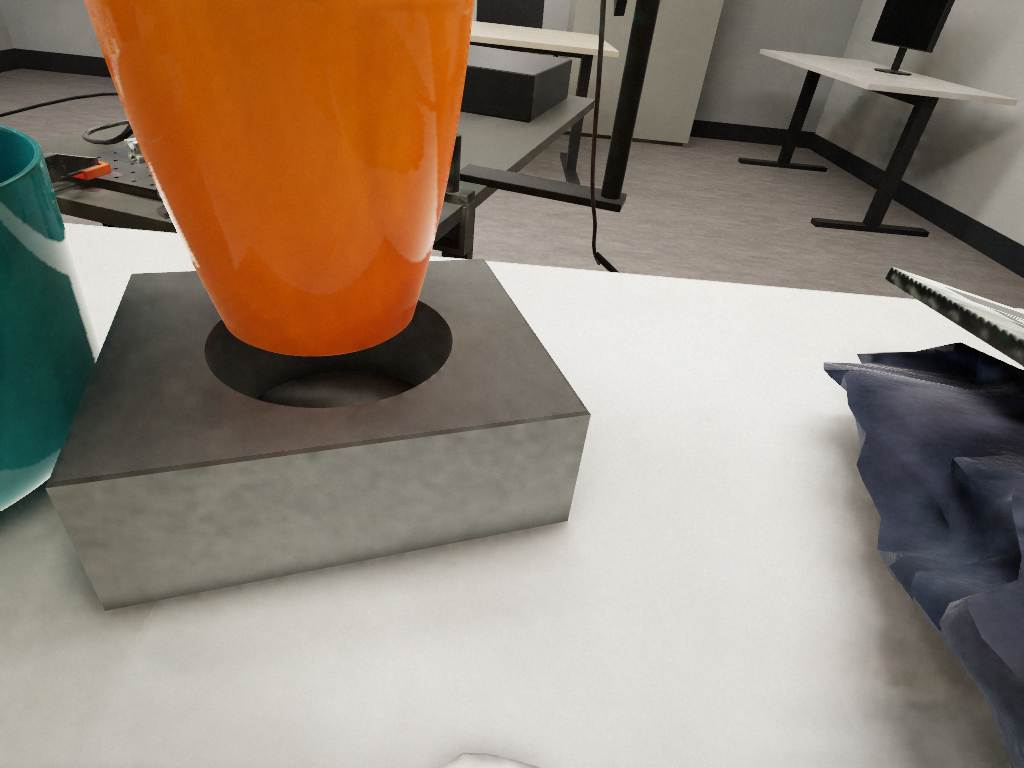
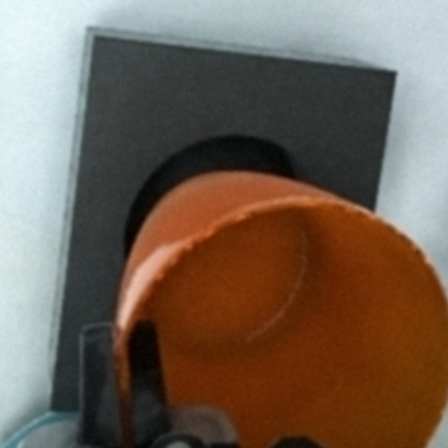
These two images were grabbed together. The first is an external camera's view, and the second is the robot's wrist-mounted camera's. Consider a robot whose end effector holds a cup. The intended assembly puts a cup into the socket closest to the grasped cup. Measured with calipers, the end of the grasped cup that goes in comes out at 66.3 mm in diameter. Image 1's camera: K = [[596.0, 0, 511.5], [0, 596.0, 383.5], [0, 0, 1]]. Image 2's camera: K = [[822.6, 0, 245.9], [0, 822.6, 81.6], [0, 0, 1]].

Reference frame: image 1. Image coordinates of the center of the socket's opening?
(334, 336)

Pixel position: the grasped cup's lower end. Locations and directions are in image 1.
(322, 310)

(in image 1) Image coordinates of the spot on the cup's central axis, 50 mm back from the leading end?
(304, 122)

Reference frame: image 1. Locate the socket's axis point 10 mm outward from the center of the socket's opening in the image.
(331, 305)

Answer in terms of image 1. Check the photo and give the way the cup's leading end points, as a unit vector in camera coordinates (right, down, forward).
[-0.09, 0.82, 0.56]

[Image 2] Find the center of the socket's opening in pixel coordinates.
(230, 239)

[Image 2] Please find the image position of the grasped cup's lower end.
(219, 252)

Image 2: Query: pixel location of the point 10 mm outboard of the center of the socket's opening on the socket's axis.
(237, 249)

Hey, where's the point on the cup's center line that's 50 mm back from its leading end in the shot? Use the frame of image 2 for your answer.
(261, 319)

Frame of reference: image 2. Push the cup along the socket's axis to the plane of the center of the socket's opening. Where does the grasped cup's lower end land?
(215, 246)

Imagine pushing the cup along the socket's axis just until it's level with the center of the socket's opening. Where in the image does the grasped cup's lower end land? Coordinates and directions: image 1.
(324, 329)

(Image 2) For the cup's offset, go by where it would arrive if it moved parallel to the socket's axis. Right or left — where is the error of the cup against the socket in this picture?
Left

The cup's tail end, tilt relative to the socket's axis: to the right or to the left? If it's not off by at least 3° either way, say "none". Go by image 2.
none

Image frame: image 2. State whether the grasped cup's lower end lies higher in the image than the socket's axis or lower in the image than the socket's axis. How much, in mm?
lower, 1.8 mm

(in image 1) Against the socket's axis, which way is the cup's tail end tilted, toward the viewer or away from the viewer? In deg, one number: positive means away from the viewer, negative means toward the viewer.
0.3
